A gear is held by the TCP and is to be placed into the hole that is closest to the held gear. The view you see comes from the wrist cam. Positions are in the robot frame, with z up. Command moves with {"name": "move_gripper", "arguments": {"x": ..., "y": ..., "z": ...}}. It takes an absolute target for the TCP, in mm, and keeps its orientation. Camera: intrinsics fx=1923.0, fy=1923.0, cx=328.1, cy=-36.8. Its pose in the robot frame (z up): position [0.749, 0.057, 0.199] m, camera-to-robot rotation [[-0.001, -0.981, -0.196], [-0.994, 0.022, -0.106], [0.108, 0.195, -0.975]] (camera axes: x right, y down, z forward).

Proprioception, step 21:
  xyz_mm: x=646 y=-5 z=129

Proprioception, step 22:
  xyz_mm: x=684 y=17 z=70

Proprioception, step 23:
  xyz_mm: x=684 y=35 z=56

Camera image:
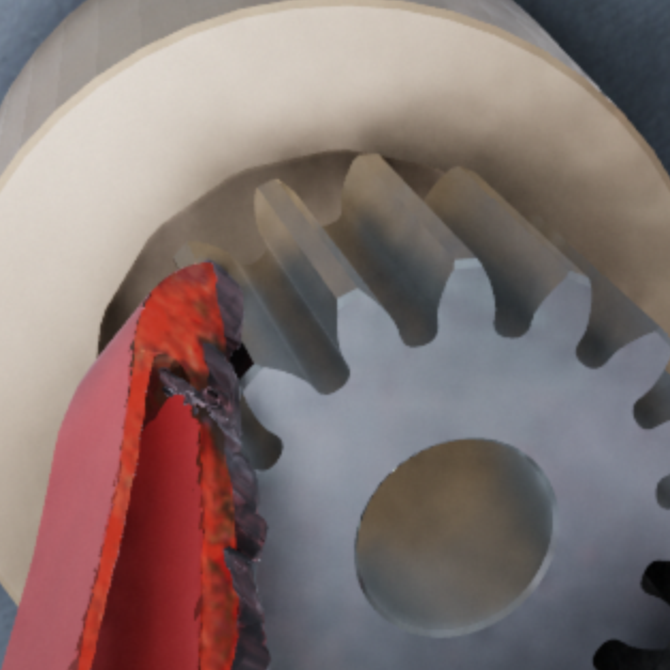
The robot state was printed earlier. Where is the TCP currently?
x=684 y=35 z=56
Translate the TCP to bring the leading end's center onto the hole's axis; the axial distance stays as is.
{"name": "move_gripper", "arguments": {"x": 681, "y": 36, "z": 56}}
